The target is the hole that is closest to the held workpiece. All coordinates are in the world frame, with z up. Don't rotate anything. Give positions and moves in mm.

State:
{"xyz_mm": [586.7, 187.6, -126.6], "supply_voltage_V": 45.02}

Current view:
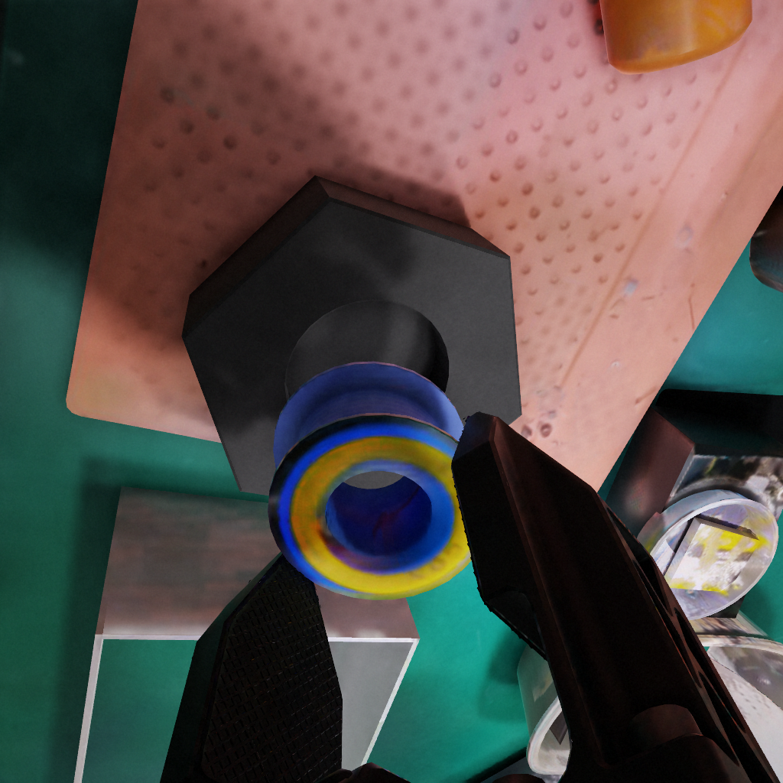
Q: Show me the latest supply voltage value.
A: 45.02 V
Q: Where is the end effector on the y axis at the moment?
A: 187.6
